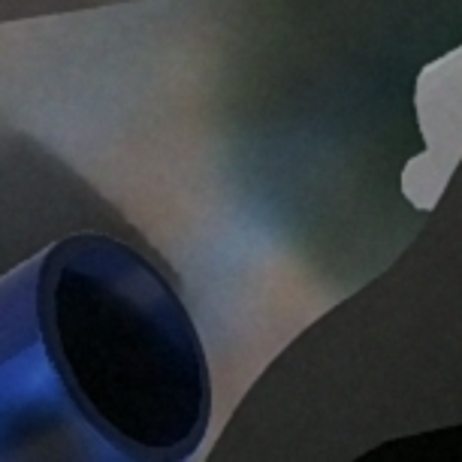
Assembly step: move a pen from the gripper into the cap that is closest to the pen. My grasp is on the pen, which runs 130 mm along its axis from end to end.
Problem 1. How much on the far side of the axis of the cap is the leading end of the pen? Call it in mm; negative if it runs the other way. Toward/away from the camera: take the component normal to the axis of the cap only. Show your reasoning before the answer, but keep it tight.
Leading end at [407, 194], cap at [130, 345]
Gap along the axis ≈ 22.0 mm
Pushed straight in, it lands at [138, 349]
Its miss has a component of 5.4 px farther from the camera
Scale that way ≈ 8.89 px/mm
Offset = 5.4 / 8.89 = 0.6 mm
Final answer: +0.6
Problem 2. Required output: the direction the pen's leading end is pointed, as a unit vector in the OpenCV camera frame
[-0.81, 0.50, 0.31]
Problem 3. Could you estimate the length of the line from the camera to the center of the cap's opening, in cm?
14.3 cm
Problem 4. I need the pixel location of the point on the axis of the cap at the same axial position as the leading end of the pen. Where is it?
[400, 190]
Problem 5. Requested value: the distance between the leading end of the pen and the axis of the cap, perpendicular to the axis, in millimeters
0.8 mm
